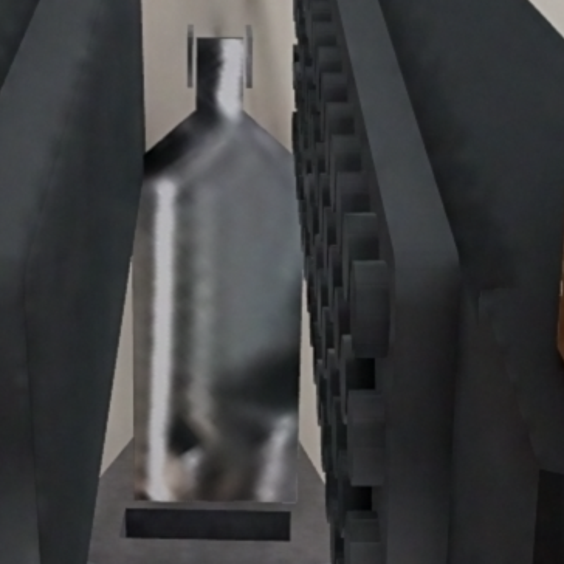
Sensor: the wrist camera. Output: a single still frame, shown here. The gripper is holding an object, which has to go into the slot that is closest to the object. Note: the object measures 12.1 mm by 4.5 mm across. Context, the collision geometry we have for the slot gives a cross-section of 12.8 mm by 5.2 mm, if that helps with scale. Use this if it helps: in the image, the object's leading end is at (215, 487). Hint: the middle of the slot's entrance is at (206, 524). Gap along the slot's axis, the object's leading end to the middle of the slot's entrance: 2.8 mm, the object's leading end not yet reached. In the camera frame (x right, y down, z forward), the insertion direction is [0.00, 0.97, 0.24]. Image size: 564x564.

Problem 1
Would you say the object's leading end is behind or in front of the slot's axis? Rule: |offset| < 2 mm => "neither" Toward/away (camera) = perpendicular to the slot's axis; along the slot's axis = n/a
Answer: neither
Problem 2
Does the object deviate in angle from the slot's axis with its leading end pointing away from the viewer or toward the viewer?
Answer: Away
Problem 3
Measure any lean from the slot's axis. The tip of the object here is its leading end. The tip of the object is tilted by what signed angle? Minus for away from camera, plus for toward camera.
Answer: -4°
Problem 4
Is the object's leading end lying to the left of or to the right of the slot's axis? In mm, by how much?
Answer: Right, 1 mm
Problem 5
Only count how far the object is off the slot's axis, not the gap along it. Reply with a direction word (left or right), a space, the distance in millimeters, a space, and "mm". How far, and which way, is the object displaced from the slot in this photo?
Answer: right 1 mm
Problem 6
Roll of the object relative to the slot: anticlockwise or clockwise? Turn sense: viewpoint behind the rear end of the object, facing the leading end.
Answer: Anticlockwise
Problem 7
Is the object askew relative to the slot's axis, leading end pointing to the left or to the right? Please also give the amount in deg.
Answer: 0°
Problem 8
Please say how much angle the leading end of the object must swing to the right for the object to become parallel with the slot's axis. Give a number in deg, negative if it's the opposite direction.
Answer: 0
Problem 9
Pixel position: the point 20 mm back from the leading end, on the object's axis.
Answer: (217, 237)
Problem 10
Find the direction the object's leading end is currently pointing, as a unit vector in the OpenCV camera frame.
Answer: [-0.01, 0.95, 0.31]
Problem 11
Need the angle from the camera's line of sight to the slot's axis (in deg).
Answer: 64°
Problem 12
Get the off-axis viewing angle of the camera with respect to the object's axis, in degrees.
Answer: 61°
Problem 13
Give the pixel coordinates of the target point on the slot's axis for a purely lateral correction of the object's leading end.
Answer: (206, 490)
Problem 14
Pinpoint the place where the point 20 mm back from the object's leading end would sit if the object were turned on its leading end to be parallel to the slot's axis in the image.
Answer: (215, 231)
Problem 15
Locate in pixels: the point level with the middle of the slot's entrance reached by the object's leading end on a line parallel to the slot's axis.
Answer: (215, 521)
